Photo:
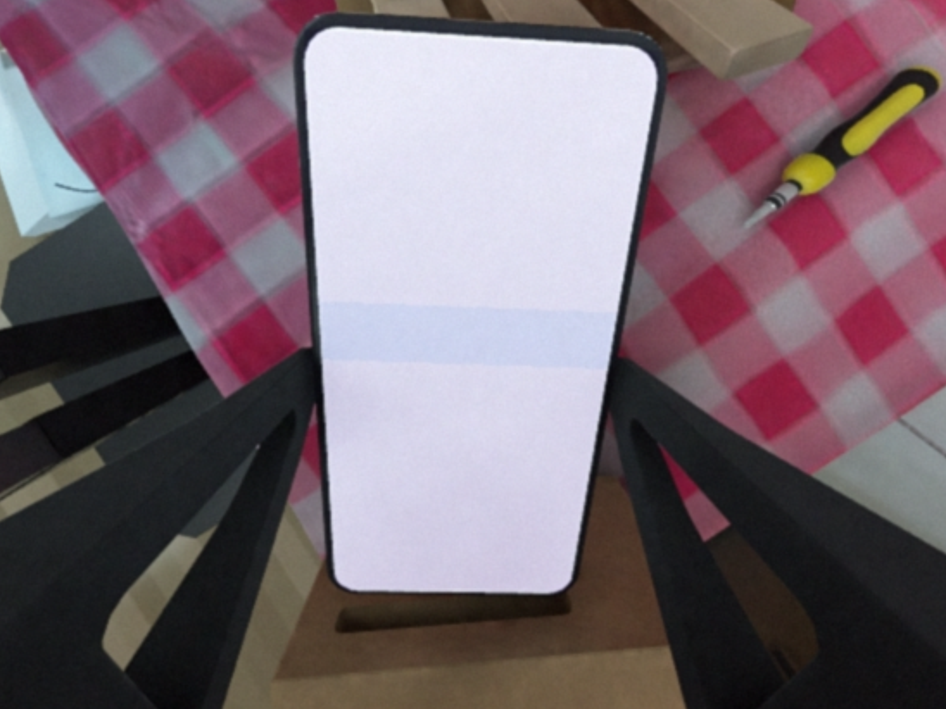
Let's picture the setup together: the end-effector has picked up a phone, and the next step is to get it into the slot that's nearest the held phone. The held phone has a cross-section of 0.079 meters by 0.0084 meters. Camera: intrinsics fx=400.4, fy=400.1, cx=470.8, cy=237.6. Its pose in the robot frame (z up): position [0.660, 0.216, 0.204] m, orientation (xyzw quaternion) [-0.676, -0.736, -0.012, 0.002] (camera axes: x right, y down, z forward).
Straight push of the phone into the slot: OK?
No. Tilt the phone's rear end 5° left and 16° away from the camera, pivoting on its leading end. Shift the phone 7.3 mm away from the camera. Then push it straight in.

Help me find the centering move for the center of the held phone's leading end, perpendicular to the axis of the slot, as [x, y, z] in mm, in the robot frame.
[0.1, -0.9, -7.2]

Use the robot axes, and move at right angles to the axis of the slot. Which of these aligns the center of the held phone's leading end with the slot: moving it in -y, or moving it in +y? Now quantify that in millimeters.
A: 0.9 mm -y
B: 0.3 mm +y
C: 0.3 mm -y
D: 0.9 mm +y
A

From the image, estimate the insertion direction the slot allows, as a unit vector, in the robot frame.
[0.99, 0.15, 0.00]
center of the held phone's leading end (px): (453, 584)
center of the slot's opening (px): (454, 610)
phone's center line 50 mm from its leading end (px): (460, 460)
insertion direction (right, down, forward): [0.07, 1.00, 0.02]
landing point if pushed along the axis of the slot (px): (456, 631)
